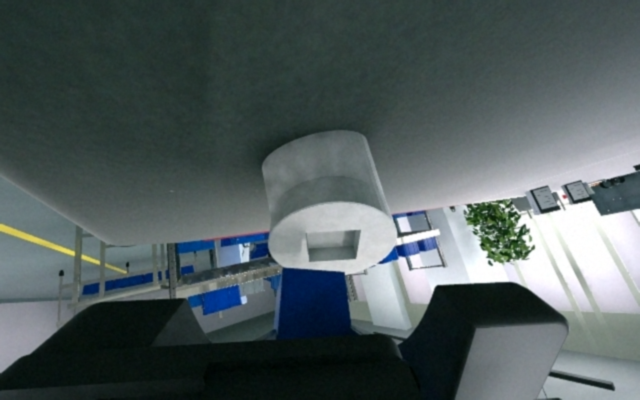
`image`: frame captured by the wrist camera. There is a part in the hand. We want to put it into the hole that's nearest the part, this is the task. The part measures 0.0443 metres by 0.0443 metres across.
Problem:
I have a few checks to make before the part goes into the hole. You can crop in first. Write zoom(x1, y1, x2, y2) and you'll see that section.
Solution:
zoom(190, 200, 390, 400)
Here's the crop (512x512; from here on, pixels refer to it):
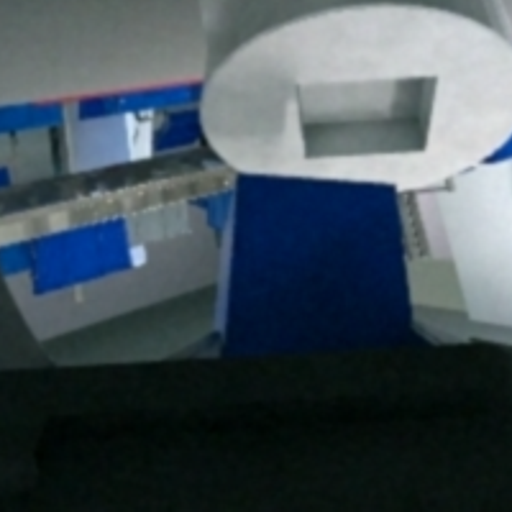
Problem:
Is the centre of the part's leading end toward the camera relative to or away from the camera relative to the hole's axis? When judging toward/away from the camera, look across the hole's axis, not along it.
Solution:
toward
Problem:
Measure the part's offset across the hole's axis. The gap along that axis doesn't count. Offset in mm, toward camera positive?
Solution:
3.1 mm
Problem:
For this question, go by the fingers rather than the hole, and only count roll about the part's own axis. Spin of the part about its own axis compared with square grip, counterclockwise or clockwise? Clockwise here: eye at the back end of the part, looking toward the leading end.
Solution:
clockwise
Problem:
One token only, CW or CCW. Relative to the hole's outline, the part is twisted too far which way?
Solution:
CW
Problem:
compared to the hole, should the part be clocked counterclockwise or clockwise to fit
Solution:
counterclockwise
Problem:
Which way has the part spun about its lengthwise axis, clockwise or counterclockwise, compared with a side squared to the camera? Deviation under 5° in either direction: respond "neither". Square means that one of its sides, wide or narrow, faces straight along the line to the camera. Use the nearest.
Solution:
clockwise
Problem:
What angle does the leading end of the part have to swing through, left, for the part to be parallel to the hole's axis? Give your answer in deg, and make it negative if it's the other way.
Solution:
1
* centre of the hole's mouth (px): (365, 120)
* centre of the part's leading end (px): (303, 213)
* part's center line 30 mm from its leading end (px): (304, 324)
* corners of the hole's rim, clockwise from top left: (295, 84), (438, 76), (425, 151), (303, 158)
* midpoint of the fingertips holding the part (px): (312, 341)
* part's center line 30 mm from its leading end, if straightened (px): (306, 324)
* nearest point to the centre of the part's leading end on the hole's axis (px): (376, 213)
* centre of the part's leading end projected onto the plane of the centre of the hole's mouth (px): (301, 119)
